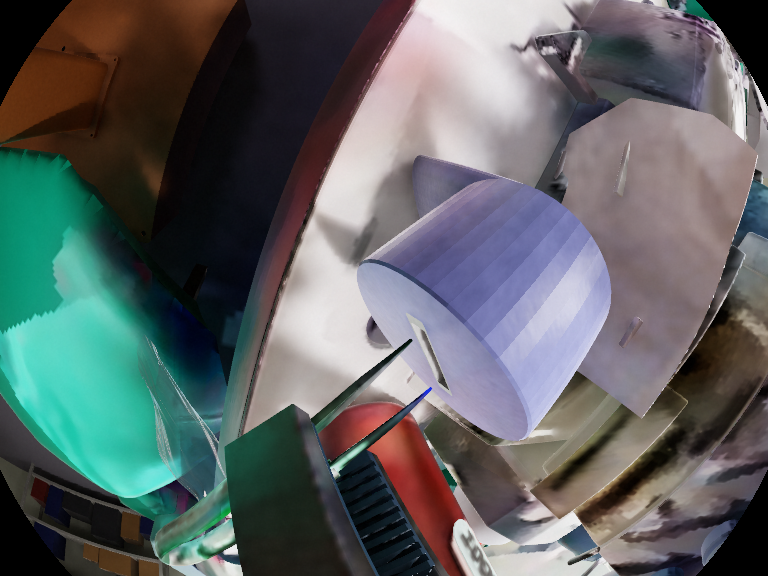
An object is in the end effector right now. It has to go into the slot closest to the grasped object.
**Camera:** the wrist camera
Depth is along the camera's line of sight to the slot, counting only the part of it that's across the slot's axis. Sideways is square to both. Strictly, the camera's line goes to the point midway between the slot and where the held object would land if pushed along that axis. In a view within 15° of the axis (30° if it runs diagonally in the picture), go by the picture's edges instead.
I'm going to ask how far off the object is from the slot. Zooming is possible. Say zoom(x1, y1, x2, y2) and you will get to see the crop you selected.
zoom(150, 220, 500, 570)
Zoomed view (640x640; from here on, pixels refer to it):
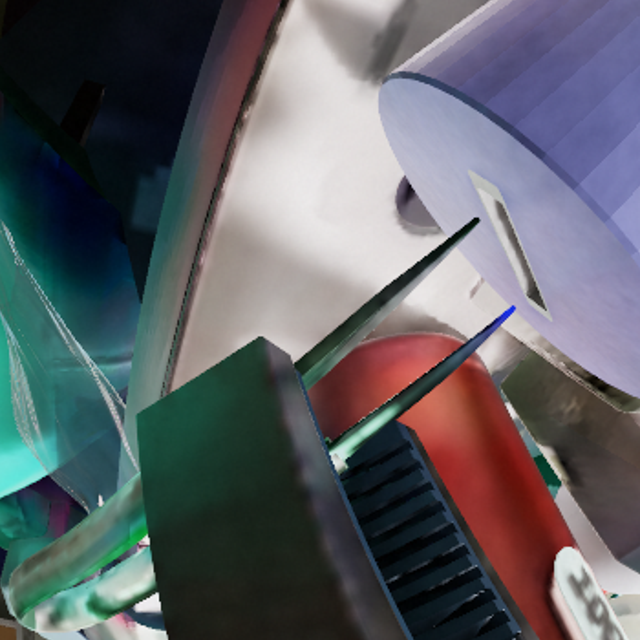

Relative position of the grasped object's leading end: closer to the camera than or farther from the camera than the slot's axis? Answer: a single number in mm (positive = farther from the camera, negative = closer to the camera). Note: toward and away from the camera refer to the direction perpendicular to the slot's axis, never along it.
+4.6

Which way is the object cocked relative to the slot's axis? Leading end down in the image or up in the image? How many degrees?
0°

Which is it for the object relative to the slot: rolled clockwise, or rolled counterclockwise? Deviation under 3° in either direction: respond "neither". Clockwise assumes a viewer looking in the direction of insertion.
neither

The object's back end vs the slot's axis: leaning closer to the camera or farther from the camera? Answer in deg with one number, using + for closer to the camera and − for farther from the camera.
-1

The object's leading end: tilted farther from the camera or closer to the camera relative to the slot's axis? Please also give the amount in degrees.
1° closer

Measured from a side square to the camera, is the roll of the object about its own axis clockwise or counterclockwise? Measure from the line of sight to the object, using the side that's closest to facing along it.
counterclockwise

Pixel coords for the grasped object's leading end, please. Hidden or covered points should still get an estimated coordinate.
x=502, y=264

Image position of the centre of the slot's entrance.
x=516, y=257

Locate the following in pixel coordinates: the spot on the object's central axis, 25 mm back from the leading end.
x=378, y=373

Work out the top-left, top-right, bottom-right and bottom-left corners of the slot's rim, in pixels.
x=476, y=185, x=502, y=203, x=547, y=312, x=526, y=295

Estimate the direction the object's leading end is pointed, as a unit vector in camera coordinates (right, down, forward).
[0.75, -0.61, 0.27]

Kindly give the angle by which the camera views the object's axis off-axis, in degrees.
78

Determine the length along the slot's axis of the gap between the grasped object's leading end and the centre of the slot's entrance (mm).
1.3

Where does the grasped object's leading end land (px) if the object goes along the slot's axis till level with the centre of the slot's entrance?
x=508, y=259

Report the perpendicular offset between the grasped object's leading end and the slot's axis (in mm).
4.7
